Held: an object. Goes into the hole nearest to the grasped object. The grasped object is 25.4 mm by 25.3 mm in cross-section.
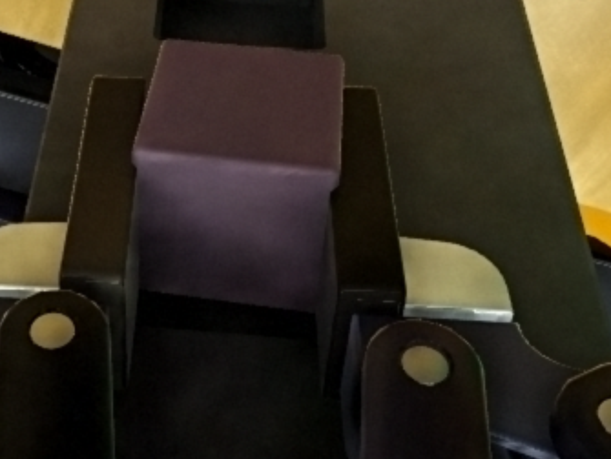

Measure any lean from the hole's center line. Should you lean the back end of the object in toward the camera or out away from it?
toward

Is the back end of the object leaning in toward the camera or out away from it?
away

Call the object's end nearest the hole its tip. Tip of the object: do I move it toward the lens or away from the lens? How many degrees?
Away from the lens, 7°

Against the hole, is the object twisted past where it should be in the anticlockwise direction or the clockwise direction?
clockwise

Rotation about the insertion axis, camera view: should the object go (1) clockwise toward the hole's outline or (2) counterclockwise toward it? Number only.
2

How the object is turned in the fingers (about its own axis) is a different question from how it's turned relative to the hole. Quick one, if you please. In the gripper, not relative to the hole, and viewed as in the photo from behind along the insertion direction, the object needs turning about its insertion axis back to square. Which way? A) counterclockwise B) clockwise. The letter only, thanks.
A

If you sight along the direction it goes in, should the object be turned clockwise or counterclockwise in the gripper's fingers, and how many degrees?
Counterclockwise, 6 degrees
